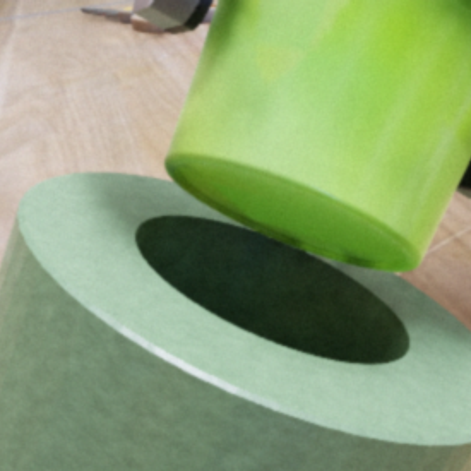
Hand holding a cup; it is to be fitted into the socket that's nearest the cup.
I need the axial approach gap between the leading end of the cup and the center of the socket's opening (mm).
12.4 mm
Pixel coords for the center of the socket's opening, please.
(274, 282)
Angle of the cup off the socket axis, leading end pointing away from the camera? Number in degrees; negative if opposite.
-27
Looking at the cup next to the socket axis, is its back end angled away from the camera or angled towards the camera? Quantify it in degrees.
Away, 27°
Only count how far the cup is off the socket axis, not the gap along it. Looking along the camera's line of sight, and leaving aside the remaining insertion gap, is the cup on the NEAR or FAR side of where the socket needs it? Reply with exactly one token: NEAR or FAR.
NEAR
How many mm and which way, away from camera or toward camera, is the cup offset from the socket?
7.4 mm toward the camera.
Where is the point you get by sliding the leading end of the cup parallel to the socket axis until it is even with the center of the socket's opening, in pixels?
(257, 292)
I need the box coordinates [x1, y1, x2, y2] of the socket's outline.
[135, 215, 409, 364]
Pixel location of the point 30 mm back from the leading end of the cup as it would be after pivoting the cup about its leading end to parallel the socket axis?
(375, 21)
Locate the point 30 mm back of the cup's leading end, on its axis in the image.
(362, 37)
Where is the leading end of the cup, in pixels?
(289, 219)
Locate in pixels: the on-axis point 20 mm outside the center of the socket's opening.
(325, 168)
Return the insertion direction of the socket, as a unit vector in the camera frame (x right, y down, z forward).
[-0.37, 0.86, 0.36]
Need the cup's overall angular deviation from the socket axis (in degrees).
27°
